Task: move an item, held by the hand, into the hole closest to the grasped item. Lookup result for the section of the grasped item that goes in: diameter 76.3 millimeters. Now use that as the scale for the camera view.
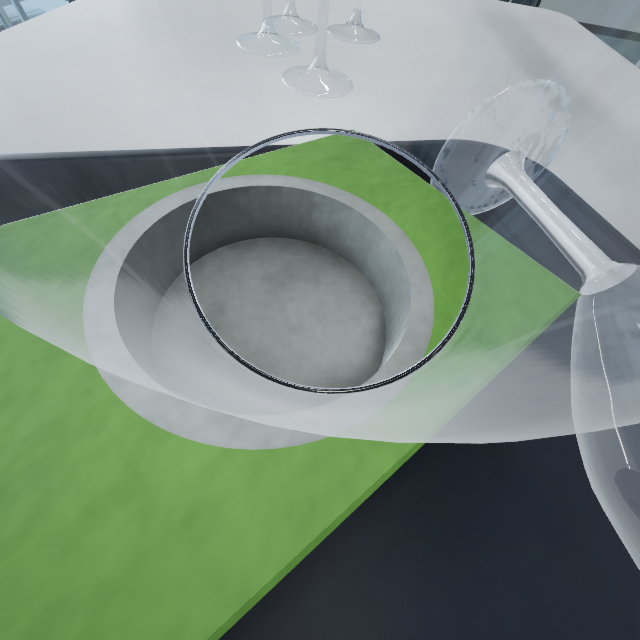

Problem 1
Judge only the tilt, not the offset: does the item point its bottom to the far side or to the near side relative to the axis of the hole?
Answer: Far side
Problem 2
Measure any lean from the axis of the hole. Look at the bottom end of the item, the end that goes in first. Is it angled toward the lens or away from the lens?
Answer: away
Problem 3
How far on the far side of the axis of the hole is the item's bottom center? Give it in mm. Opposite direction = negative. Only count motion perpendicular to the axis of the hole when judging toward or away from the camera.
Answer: -1.3
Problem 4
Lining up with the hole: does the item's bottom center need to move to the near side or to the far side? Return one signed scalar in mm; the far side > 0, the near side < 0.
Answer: +1.3
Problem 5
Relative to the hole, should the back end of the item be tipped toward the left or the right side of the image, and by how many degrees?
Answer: Toward the right side, 2 degrees
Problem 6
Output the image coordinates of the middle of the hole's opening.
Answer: (272, 270)
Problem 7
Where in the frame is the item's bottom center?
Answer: (331, 247)
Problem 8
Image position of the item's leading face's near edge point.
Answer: (330, 395)
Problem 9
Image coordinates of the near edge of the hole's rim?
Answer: (254, 415)
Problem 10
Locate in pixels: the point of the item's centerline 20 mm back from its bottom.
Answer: (341, 192)
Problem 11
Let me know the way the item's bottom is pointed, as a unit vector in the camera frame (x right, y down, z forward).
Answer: [-0.05, 0.25, 0.97]
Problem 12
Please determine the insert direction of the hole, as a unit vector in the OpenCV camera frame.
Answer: [-0.10, 0.53, 0.84]
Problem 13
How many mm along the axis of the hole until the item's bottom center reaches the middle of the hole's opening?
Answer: 11.9 mm
